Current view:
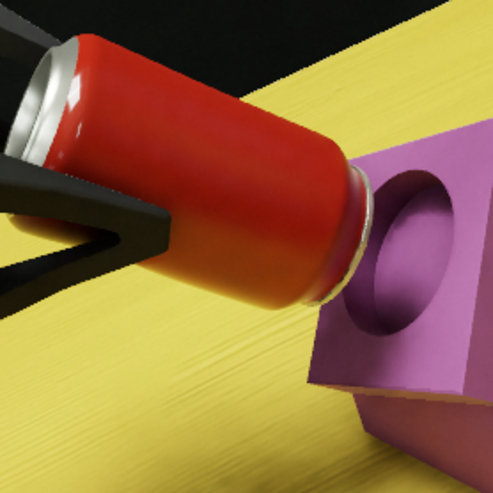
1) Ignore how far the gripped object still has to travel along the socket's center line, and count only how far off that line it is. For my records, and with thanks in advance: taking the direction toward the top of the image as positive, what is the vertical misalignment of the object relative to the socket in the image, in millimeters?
-2.1 mm
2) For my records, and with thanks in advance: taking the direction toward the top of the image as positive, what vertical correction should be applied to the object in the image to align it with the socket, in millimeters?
+2.1 mm
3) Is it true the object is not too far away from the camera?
Yes
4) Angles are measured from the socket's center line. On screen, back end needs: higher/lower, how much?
Lower, 1.9°
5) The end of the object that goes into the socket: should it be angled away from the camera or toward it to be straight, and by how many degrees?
Away from the camera, 3.5°
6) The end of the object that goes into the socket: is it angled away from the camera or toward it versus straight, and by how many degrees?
Toward the camera, 3.5°
